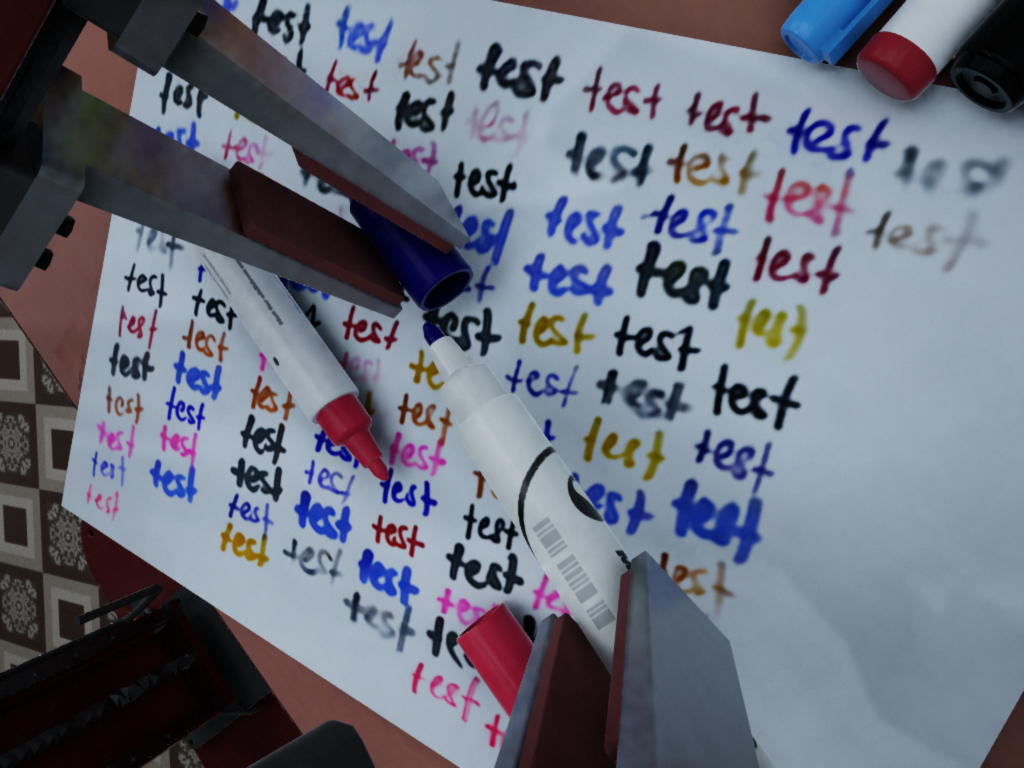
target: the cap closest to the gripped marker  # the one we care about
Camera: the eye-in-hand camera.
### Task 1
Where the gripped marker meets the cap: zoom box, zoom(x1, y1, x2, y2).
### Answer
zoom(300, 180, 550, 430)
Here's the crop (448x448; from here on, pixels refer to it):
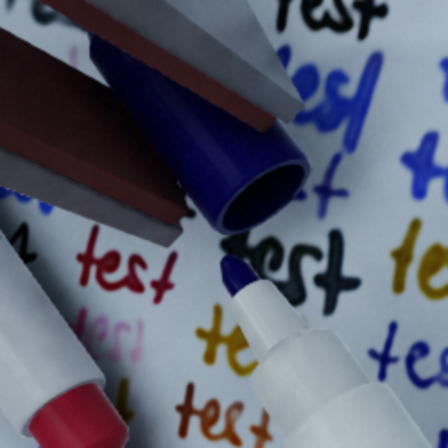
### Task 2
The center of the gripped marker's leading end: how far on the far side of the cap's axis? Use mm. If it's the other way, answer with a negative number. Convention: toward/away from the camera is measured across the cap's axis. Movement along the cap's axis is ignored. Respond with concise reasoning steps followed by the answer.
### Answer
Leading end at [224, 255], cap at [263, 198]
Gap along the axis ≈ 6.0 mm
Pushed straight in, it lands at [198, 220]
Its miss has a component of 21.2 px to the near side
Scale that way ≈ 2.86 px/mm
Offset = 21.2 / 2.86 = 7.4 mm
Answer: -7.4
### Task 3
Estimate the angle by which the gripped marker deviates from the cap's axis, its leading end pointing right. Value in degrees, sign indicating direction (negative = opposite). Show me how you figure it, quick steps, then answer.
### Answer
Leading end at [224, 255]
20 mm back along its center line: [305, 376]
If it were straight, that would be at [313, 376]
The difference has a component of 6.3 px left
At about 7.99 px/mm, that's 6.3 / 7.99 = 0.8 mm
Its rear end leans asin(0.8 / 20) = 2° that way, so its leading end points right
Answer: 2
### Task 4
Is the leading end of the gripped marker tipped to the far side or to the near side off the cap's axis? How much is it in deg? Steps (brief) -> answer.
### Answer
If it were straight, the gripped marker would be seen about 69° from end-on
It's seen about 64° from end-on
Its rear end leans 69 - 64 = 5° to the near side, so its leading end points to the far side
Answer: far side, 5°
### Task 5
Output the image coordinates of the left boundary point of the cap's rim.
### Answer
[223, 227]
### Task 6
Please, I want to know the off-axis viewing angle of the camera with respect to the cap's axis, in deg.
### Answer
68°
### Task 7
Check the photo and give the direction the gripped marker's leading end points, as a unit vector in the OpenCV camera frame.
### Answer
[-0.54, -0.78, 0.30]
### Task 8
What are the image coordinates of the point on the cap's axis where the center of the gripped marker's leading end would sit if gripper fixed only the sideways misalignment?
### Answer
[288, 231]
